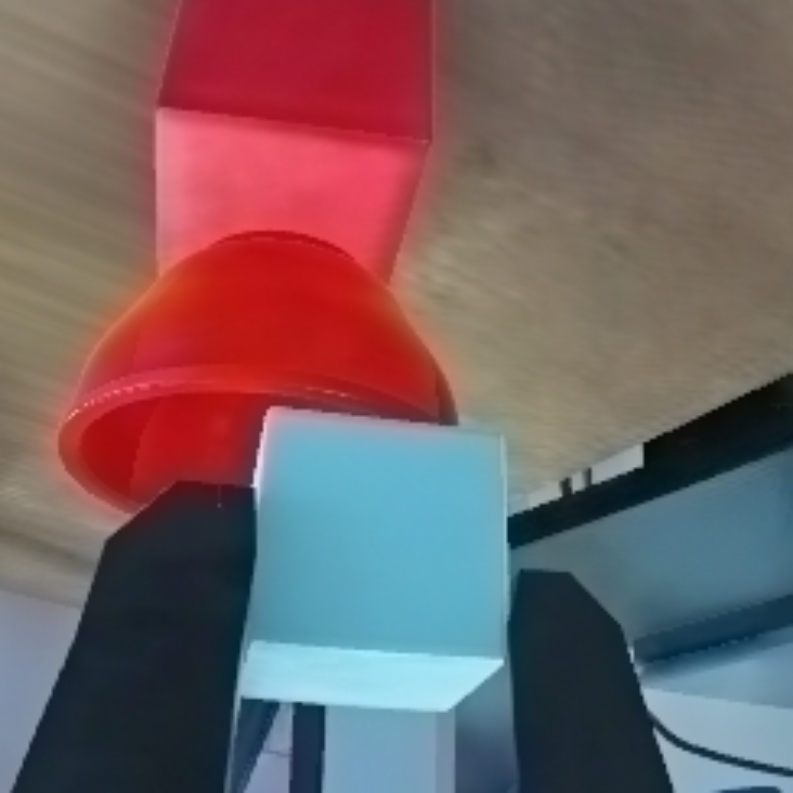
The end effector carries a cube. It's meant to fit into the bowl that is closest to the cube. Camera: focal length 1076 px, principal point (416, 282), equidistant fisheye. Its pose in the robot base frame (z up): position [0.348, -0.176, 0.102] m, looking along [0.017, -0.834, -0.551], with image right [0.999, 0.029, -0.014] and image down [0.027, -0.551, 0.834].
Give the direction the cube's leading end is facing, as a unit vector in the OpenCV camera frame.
[0.01, -0.83, 0.56]
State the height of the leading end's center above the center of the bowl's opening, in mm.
2.2 mm
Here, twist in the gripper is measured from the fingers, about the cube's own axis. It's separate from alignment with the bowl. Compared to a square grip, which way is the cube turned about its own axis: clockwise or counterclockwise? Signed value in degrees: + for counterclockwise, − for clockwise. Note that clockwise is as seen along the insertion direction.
-2
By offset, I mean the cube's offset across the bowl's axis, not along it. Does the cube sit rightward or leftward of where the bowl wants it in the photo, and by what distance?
Rightward, 11.4 mm
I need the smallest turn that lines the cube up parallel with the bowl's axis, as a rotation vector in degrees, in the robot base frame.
[1, 0, 0]
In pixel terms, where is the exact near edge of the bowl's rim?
(258, 393)
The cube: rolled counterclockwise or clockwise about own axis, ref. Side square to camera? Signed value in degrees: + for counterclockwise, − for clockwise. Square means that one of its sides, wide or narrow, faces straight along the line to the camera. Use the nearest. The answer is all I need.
-9
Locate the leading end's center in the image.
(368, 465)
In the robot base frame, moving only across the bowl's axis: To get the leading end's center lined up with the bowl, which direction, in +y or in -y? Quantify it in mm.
-y, 9.9 mm
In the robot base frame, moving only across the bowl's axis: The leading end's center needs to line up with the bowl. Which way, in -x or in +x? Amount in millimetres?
-x, 12.3 mm
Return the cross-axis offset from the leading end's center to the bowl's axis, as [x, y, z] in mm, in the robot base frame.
[-12.3, -9.9, 0.0]
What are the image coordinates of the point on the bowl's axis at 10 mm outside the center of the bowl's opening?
(255, 562)
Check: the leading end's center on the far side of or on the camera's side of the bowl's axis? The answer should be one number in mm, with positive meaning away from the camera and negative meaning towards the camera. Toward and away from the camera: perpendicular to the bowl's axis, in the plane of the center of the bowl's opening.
-10.8
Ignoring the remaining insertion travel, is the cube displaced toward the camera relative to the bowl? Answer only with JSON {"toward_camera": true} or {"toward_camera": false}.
{"toward_camera": true}
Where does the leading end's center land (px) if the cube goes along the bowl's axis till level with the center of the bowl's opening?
(368, 446)
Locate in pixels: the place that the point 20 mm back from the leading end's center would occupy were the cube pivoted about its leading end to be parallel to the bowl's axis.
(361, 652)
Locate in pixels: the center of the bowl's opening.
(261, 479)
